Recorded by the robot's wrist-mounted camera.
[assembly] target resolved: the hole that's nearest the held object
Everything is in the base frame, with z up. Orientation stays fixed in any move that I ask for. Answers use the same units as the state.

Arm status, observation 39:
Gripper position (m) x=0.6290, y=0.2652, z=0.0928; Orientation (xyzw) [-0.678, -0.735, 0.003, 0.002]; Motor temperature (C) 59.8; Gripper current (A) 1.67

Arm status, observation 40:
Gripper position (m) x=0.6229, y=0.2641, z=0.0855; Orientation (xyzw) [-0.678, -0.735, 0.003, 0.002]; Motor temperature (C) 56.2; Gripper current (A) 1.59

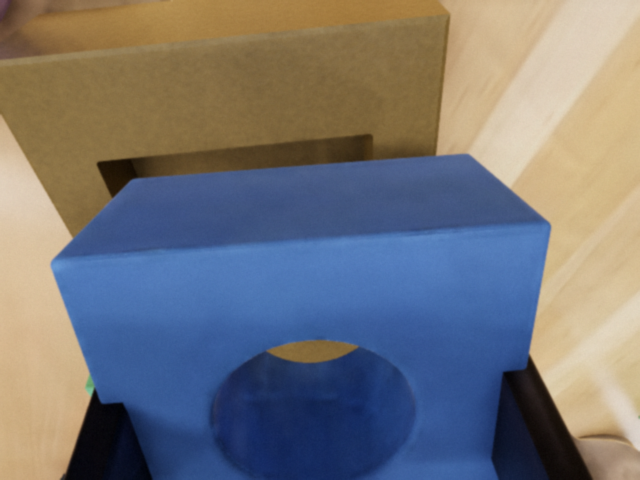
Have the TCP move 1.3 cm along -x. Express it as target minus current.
x=-0.0130, y=0.0000, z=0.0000
